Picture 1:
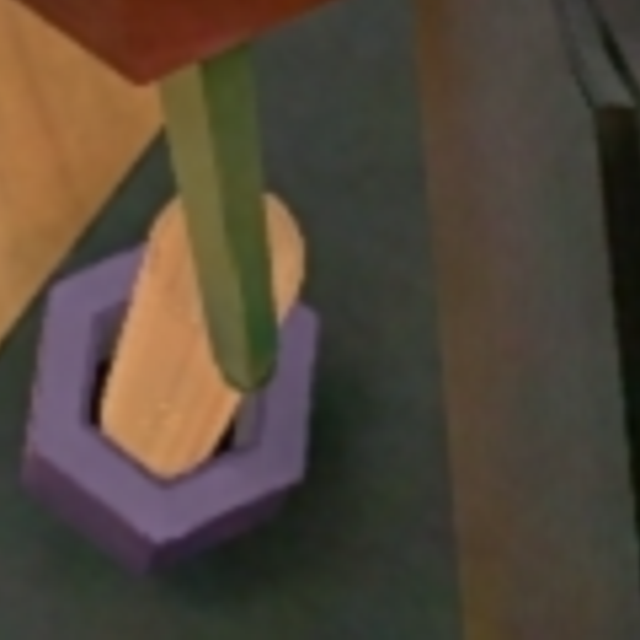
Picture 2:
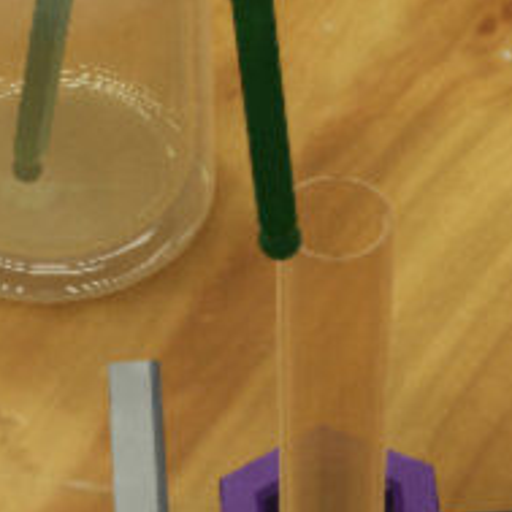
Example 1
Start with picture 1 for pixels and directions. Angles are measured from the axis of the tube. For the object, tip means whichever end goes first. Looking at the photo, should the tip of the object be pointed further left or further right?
It should be pointed further left.
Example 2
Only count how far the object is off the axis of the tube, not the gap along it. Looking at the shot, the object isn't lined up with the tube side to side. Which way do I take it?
Left
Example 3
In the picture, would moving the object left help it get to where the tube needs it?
Yes
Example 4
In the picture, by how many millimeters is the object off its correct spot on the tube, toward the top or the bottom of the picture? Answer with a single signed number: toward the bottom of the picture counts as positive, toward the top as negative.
+8.9 mm
